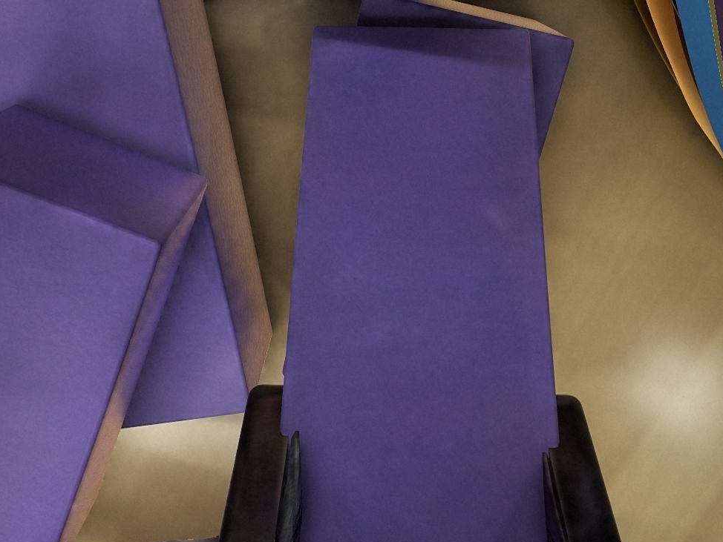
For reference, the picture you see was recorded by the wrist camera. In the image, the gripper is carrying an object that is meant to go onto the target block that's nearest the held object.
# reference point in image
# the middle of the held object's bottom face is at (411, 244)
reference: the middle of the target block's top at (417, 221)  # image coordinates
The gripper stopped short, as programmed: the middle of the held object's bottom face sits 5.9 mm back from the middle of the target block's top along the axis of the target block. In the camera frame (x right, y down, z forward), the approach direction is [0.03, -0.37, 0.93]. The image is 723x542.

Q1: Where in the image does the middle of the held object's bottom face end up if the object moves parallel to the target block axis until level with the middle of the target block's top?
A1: (410, 234)

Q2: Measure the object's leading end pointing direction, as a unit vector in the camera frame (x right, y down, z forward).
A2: [0.03, -0.29, 0.96]

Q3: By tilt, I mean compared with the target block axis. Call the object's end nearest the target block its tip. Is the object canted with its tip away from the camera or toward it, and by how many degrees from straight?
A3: Tip away from the camera, 5°

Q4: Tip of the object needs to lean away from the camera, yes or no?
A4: No

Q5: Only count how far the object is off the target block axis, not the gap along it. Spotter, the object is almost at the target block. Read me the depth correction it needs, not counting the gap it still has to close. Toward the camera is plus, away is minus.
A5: +2.2 mm

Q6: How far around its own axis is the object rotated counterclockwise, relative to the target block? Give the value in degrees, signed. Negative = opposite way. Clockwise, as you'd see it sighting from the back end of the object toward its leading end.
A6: +11

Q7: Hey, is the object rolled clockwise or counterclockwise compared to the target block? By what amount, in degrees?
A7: 11° counterclockwise
